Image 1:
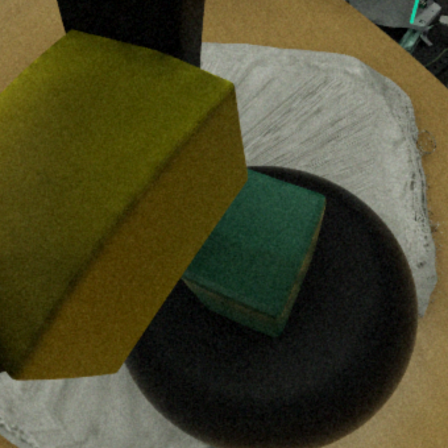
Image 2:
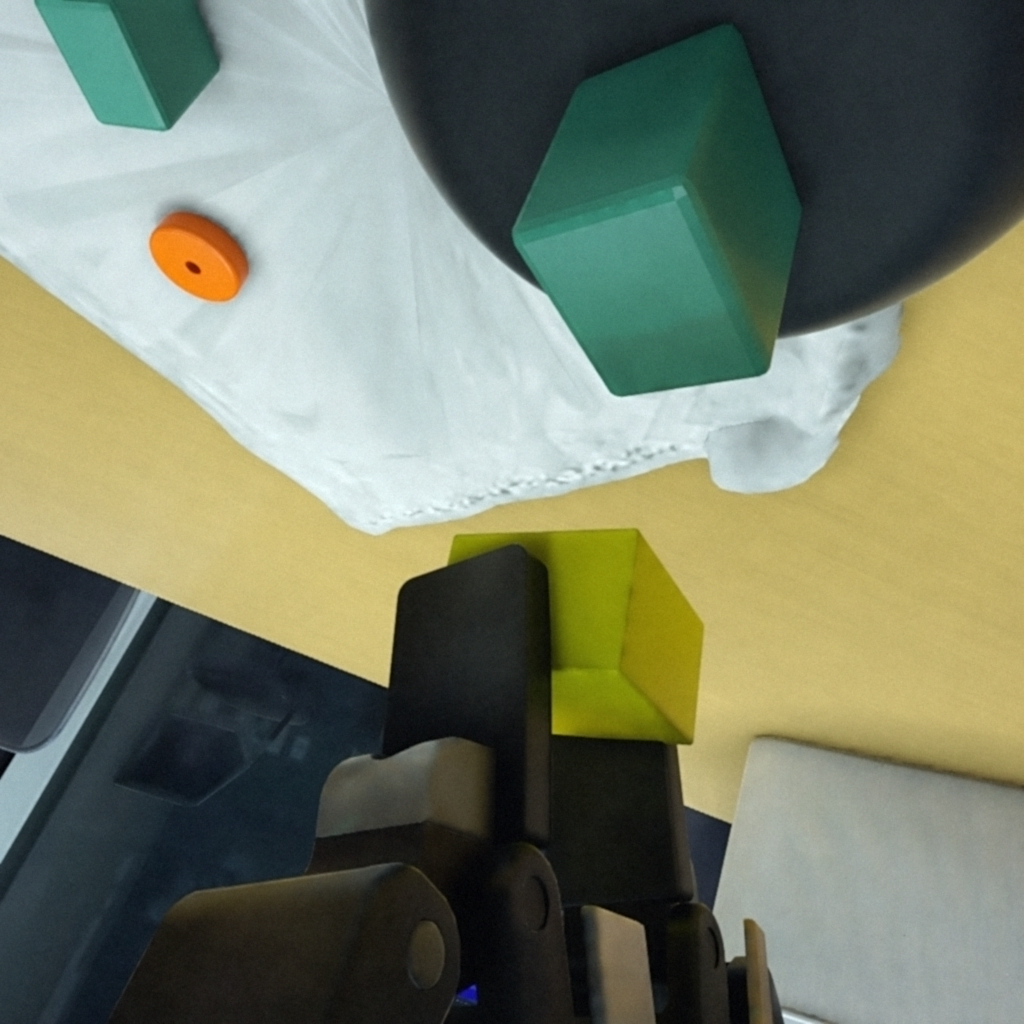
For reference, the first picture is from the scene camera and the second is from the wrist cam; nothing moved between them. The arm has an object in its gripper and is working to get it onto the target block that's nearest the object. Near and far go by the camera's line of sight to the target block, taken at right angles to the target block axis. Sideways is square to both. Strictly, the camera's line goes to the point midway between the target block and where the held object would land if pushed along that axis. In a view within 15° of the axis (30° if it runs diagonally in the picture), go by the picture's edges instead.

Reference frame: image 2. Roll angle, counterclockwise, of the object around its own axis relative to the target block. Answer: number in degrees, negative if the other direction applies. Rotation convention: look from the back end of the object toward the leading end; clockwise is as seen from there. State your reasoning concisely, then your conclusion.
Across its leading end, its midline runs from (504, 580) to (675, 580)
Matched to the target block, that would run from (509, 585) to (671, 575)
So it's rolled about 7° clockwise
Answer: -7
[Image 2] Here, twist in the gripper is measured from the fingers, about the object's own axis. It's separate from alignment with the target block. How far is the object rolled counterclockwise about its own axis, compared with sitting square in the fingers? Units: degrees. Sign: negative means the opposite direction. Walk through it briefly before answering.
Across its leading end, its midline runs from (504, 580) to (675, 580)
Square in the fingers, that would run from (510, 585) to (671, 574)
So it's rolled about 8° clockwise
Answer: -8
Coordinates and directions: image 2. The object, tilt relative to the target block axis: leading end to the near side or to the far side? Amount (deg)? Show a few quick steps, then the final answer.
Leading end at (585, 580)
20 mm back along its center line: (565, 704)
If it were straight, that would be at (550, 697)
The difference has a component of 3.3 px to the far side
At about 2.2 px/mm, that's 3.3 / 2.2 = 1.5 mm
Its back end leans asin(1.5 / 20) = 4° that way, so its leading end points to the near side
Answer: 4 degrees to the near side
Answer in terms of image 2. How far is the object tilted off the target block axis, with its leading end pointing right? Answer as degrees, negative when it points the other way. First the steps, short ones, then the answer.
Leading end at (585, 580)
20 mm back along its center line: (565, 704)
If it were straight, that would be at (550, 697)
The difference has a component of 16.7 px right
At about 6.85 px/mm, that's 16.7 / 6.85 = 2.4 mm
Its back end leans asin(2.4 / 20) = 7° that way, so its leading end points left
Answer: -7
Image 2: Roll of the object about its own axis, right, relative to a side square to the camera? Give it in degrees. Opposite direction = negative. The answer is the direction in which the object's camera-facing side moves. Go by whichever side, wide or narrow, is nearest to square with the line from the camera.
-25
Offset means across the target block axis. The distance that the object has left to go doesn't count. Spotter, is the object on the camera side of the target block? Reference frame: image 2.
No
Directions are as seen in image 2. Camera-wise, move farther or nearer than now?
Nearer
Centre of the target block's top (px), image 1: (253, 231)
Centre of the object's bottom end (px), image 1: (111, 220)
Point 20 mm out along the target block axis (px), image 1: (247, 187)
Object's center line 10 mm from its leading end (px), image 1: (78, 191)
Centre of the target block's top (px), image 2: (641, 311)
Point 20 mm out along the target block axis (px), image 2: (609, 410)
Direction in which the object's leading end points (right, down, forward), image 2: [0.19, -0.88, 0.43]
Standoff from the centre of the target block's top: 33.9 mm
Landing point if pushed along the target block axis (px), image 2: (634, 416)
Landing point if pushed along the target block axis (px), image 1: (171, 288)
